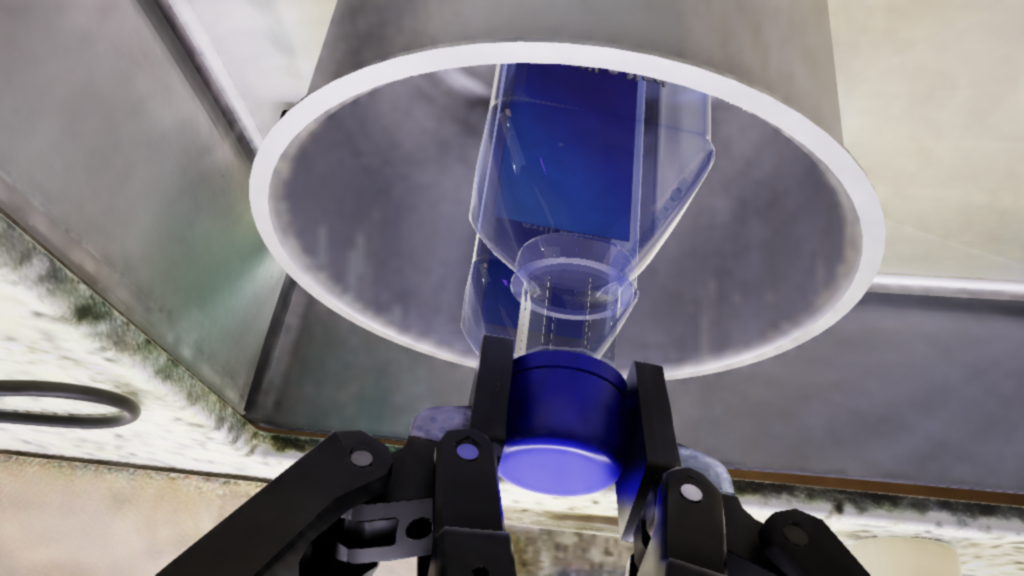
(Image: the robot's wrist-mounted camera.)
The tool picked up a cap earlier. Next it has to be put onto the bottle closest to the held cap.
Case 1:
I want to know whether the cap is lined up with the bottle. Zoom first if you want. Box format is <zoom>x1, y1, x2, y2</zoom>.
<zoom>420, 280, 670, 530</zoom>
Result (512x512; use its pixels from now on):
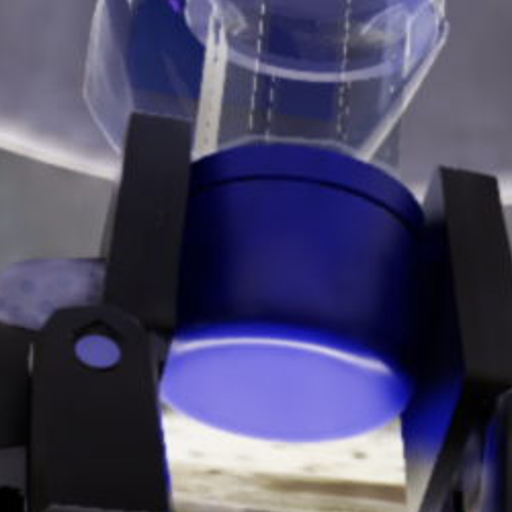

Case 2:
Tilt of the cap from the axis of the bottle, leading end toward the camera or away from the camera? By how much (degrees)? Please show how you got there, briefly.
If it were straight, the cap would be seen about 69° from end-on
It's seen about 59° from end-on
Its rear end leans 69 - 59 = 10° toward the camera, so its leading end points away from the camera
=> away, 10°

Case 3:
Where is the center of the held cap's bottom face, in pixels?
(291, 219)

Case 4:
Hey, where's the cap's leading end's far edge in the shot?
(285, 284)

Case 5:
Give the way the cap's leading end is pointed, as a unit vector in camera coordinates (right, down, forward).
[0.12, -0.77, 0.62]

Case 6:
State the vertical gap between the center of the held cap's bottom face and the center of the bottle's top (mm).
5.3 mm

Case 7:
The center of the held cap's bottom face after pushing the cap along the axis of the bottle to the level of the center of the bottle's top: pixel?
(295, 178)
